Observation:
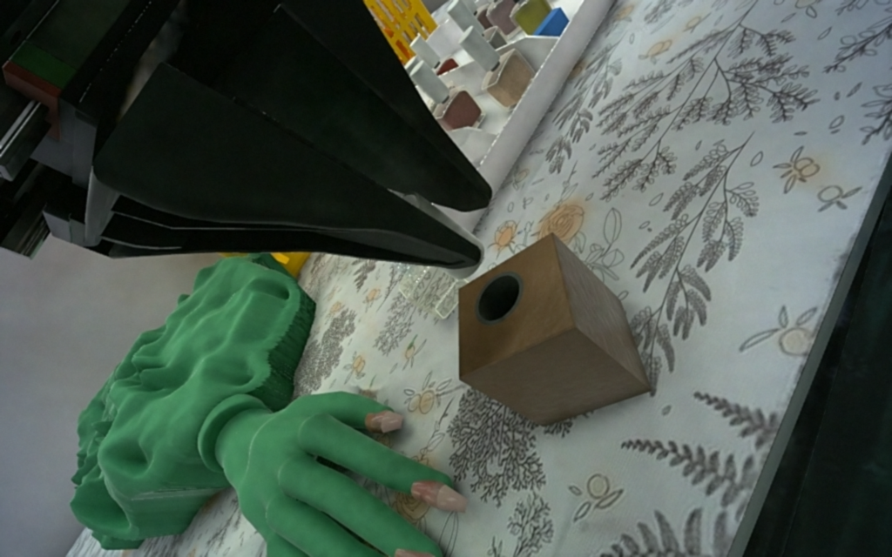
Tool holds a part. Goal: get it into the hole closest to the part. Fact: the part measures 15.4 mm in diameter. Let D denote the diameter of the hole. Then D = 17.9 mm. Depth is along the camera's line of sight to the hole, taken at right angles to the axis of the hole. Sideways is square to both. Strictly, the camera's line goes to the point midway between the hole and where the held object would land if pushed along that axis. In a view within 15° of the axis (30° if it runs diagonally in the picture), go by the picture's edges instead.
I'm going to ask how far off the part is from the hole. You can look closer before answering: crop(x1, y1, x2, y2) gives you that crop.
crop(410, 200, 550, 340)
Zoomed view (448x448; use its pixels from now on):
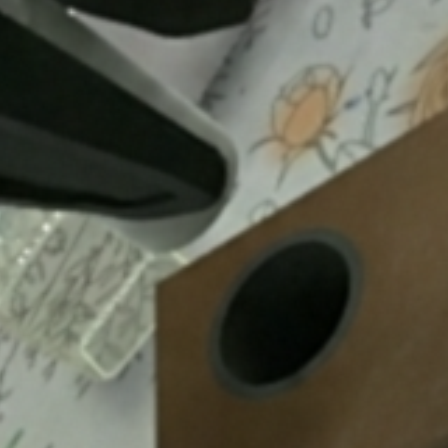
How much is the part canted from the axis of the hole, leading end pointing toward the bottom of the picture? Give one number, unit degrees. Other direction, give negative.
-3
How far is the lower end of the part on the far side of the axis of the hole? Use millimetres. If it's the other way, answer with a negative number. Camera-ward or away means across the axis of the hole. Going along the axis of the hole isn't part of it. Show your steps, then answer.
Leading end at [185, 191], hole at [282, 311]
Gap along the axis ≈ 15.8 mm
Pushed straight in, it lands at [279, 265]
Its miss has a component of 31.5 px to the far side
Scale that way ≈ 5.64 px/mm
Offset = 31.5 / 5.64 = 5.6 mm
Answer: +5.6
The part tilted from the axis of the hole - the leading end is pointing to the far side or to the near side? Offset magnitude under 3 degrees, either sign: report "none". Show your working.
If it were straight, the part would be seen about 58° from end-on
It's seen about 52° from end-on
Its rear end leans 58 - 52 = 6° to the near side, so its leading end points to the far side
Answer: Far side
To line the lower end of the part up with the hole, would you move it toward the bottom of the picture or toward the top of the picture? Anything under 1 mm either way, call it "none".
Down
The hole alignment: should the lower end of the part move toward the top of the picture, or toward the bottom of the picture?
Down
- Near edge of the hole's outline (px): [325, 346]
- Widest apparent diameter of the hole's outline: 165 px
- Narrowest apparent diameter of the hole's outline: 104 px
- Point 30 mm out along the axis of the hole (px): [87, 163]
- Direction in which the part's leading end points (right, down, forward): [0.68, 0.42, 0.61]
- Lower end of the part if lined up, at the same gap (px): [185, 237]
